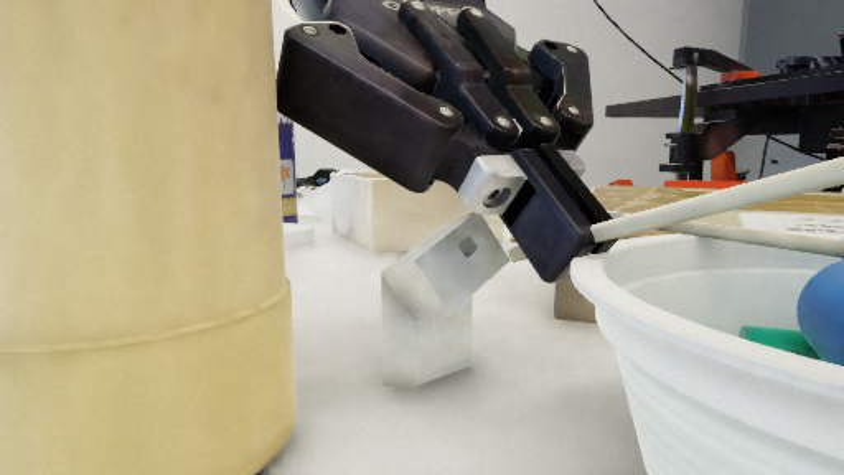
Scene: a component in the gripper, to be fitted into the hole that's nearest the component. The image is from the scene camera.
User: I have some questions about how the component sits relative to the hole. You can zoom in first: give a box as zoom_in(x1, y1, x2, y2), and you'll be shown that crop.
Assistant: zoom_in(410, 180, 580, 350)
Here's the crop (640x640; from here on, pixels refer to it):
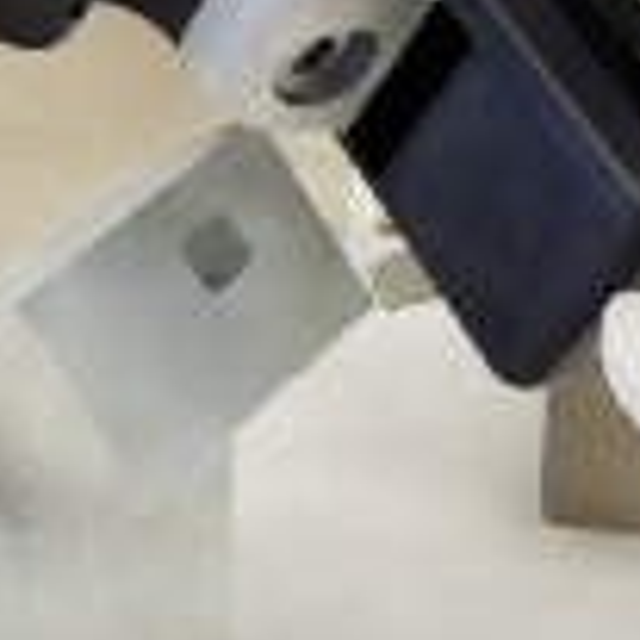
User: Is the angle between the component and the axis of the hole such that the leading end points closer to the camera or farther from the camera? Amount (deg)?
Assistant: Unclear from this view: probably between 15° closer and 29° farther. I'd look again from closer, or from another side.
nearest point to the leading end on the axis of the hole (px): (334, 212)
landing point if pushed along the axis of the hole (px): (271, 315)
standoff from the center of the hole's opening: 18.4 mm
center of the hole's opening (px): (217, 252)
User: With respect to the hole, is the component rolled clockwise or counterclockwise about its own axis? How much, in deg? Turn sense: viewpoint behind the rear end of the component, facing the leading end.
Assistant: Can't tell exactly from this view: probably between 29° clockwise and 4° counterclockwise. I'd look again from closer, or from another side.
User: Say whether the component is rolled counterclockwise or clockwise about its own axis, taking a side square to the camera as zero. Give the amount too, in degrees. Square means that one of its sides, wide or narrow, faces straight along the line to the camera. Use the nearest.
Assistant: Can't tell exactly from this view: probably between 13° clockwise and 19° counterclockwise. A closer look or another angle would help.
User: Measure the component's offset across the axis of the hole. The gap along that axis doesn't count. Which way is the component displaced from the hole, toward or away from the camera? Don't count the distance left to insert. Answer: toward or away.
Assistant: away
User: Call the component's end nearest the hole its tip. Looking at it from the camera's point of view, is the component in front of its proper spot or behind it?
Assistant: behind
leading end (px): (391, 280)
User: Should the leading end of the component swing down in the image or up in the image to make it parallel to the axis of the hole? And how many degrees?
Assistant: Unclear from this view: somewhere between 6° up and 38° down. A closer look or another angle would help.
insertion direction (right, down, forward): [-0.49, 0.21, 0.85]
